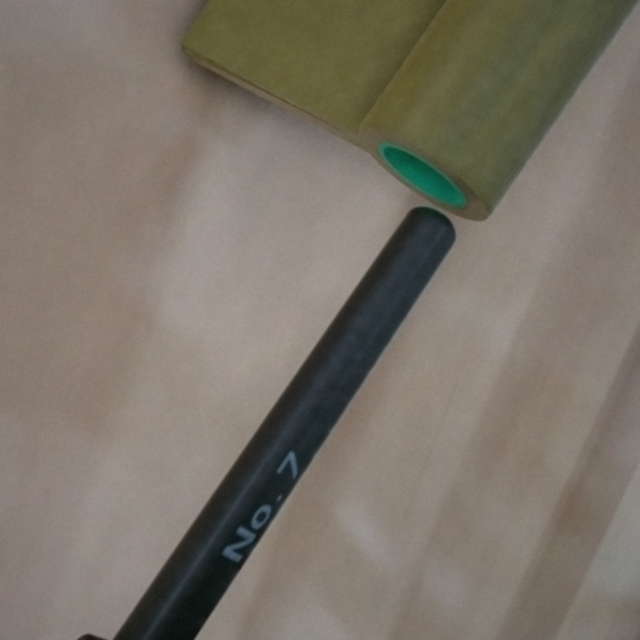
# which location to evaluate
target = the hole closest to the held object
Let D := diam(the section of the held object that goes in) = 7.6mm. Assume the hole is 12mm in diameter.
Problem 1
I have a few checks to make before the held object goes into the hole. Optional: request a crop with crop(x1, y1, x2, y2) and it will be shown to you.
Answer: crop(320, 70, 640, 390)
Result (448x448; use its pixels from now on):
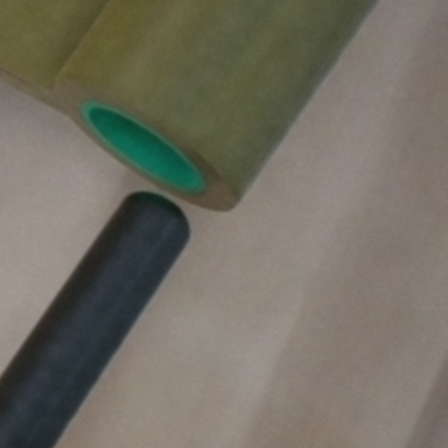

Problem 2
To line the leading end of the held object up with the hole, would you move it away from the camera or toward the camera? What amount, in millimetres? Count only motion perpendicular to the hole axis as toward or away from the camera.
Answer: Away, 1.7 mm

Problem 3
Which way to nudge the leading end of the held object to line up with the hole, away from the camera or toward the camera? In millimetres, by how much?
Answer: Away, 1.7 mm

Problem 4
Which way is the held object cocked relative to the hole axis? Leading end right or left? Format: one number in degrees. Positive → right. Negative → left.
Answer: -0.5

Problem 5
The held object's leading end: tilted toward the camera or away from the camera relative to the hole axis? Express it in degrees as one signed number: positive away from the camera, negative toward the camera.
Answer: 8.2

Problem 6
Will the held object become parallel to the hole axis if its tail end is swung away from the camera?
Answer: Yes

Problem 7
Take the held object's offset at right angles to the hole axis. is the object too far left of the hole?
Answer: no

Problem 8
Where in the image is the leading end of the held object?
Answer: (167, 202)

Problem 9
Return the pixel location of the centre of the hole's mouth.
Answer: (142, 148)

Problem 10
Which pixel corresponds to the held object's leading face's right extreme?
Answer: (199, 223)

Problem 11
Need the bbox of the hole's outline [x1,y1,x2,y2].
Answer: [88, 107, 197, 186]

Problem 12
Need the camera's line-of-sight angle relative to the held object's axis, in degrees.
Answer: 69.3°

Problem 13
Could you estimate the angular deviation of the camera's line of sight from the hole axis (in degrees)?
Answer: 75.8°

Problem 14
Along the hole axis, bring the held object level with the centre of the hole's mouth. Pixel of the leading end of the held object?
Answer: (187, 173)

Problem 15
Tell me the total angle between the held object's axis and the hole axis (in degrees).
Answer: 8.2°
